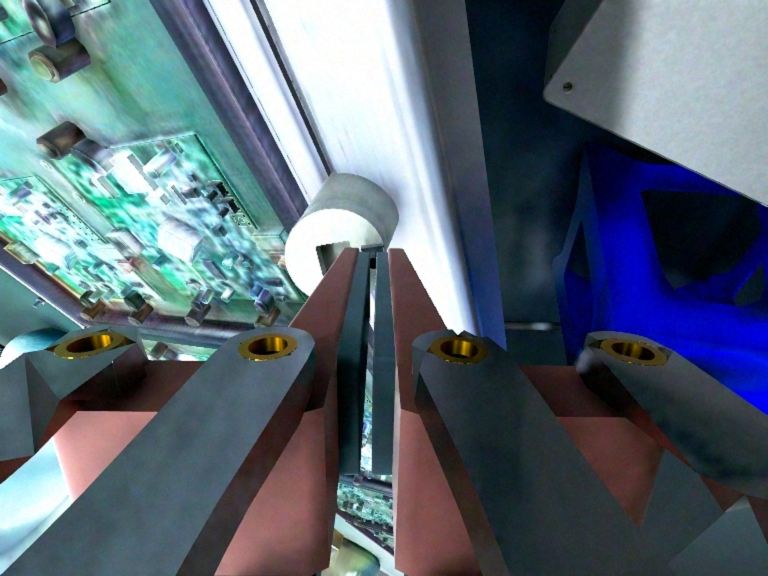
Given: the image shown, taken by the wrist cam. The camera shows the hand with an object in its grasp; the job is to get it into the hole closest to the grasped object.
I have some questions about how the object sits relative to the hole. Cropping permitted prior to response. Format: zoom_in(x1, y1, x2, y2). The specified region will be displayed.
zoom_in(300, 140, 510, 350)
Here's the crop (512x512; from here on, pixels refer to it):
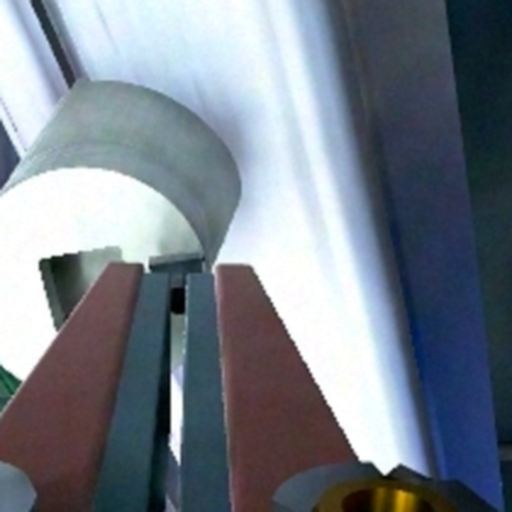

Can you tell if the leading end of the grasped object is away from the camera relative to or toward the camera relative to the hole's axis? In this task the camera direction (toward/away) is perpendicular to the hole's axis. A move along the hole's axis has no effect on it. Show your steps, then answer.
Leading end at [180, 273], hole at [87, 290]
Gap along the axis ≈ 1.1 mm
Pushed straight in, it lands at [180, 270]
Its miss has a component of 36.9 px toward the camera
Scale that way ≈ 7.85 px/mm
Offset = 36.9 / 7.85 = 4.7 mm
So: Toward
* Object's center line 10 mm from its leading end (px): [179, 299]
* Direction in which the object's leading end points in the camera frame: [-0.01, -0.36, 0.93]
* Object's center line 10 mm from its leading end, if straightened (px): [178, 302]
